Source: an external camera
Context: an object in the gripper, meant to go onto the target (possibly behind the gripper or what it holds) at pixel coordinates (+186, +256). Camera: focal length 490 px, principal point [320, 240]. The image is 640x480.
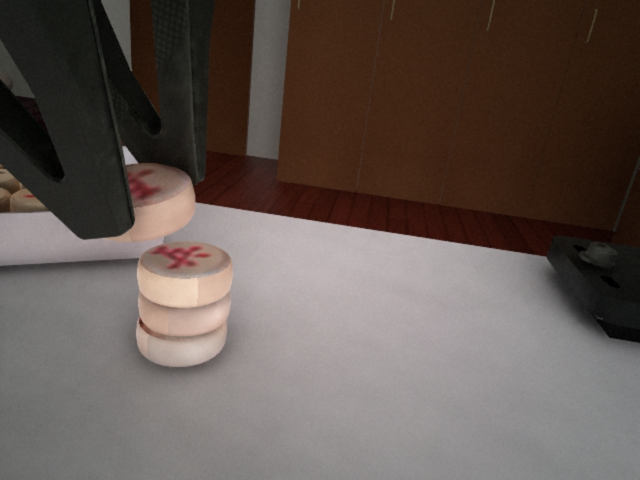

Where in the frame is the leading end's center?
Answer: [142, 217]
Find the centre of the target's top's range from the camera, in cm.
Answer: 14.6 cm
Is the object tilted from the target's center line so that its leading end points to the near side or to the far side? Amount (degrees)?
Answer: 8.2° to the far side
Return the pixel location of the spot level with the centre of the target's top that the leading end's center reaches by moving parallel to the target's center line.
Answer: [143, 271]
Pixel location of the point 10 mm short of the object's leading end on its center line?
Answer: [135, 181]
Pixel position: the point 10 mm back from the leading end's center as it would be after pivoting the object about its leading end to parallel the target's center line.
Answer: [141, 179]
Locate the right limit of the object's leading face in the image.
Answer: [195, 212]
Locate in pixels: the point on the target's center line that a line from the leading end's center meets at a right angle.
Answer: [187, 206]
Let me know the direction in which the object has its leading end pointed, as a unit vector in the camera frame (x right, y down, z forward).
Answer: [-0.02, 0.85, 0.53]
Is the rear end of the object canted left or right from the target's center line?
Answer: left
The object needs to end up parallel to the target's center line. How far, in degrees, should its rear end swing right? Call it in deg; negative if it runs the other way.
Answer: +7.5
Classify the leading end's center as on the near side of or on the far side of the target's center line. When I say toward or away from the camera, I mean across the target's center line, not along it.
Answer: near side
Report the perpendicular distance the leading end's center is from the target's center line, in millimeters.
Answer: 14.4
